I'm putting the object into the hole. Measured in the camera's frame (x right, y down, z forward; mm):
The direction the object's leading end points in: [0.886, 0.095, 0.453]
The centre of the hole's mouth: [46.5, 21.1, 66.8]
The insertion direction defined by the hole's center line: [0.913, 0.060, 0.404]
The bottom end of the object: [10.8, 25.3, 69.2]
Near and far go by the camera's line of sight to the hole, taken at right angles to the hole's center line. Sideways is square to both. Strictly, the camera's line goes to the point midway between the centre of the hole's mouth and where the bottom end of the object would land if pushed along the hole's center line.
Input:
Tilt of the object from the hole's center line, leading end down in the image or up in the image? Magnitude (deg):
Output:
1 degree down
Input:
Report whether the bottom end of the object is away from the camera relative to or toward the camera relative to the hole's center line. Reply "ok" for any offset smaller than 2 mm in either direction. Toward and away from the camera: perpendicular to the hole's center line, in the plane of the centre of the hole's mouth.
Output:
Away
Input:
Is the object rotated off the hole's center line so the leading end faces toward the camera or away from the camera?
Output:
Away
